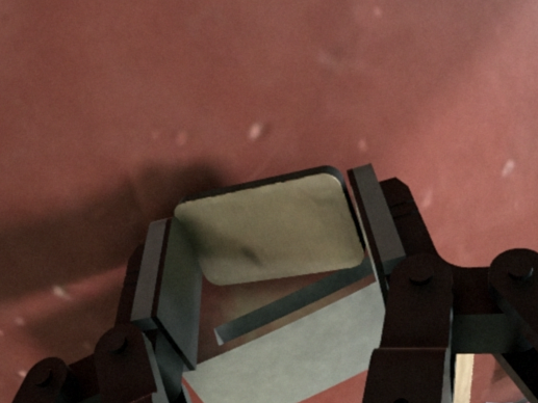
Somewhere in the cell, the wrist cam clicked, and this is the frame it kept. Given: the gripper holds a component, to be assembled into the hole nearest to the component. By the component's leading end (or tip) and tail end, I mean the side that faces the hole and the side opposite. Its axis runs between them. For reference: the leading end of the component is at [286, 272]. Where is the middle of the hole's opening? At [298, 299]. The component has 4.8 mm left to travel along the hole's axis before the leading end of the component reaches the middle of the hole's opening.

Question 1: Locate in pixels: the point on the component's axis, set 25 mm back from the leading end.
[253, 197]

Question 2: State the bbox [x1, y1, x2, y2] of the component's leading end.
[213, 254, 365, 286]

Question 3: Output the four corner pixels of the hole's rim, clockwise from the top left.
[213, 328], [373, 253], [384, 267], [218, 345]

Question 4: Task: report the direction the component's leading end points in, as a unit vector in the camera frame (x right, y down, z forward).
[0.34, 0.88, 0.35]

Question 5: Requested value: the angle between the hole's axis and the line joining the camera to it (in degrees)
45 degrees

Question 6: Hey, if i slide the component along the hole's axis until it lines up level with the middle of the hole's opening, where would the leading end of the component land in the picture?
[291, 283]

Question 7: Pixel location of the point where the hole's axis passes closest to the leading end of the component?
[293, 288]

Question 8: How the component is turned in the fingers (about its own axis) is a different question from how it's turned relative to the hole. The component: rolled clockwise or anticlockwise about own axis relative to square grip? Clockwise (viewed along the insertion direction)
Clockwise

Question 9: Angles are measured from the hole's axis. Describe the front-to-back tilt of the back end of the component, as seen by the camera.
Leaning away from the camera

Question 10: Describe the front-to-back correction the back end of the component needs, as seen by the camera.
Leaning toward the camera

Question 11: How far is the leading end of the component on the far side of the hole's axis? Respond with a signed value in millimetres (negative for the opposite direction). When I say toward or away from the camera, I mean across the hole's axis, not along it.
7.2

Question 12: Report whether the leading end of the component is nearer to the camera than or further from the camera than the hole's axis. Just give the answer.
Further

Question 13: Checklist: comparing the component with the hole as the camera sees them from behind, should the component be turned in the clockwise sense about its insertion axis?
No

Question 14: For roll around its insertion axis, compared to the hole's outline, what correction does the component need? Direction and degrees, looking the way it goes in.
Counterclockwise 29°
